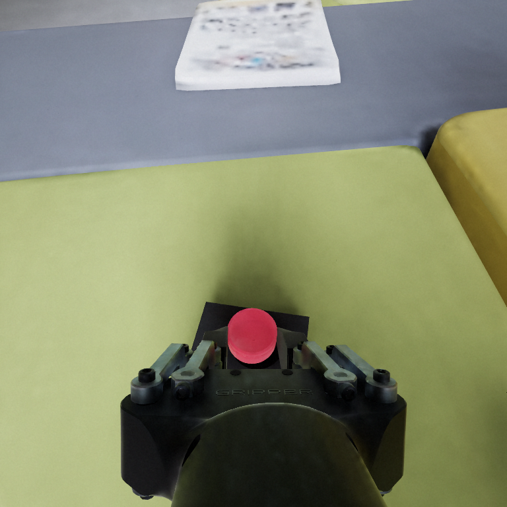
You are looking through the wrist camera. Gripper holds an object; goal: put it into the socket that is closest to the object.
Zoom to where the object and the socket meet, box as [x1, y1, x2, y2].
[190, 250, 320, 380]
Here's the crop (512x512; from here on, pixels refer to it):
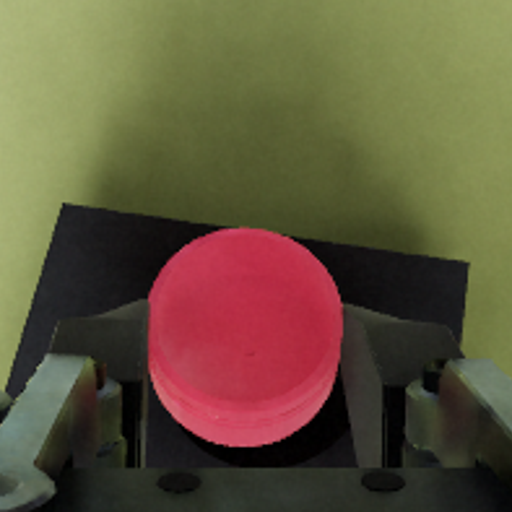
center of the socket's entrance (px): (264, 367)
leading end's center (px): (242, 359)
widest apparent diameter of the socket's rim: 205 px
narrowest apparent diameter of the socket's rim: 194 px
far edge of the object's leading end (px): (234, 276)
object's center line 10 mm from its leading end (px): (243, 335)
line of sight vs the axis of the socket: 23°
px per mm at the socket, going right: 5.8
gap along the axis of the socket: 2.2 mm
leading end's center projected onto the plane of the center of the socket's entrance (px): (243, 364)
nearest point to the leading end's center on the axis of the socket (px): (264, 362)
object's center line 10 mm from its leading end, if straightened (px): (239, 334)

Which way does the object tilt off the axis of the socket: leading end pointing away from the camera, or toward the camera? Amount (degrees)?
away, 1°

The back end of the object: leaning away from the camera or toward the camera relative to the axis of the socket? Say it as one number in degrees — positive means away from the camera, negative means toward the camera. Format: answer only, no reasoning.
-1

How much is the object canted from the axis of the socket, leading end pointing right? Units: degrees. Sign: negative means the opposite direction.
-4

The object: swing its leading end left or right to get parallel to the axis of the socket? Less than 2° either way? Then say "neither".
right

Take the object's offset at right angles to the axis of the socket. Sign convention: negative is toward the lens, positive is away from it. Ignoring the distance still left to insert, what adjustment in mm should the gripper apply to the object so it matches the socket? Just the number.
-0.9
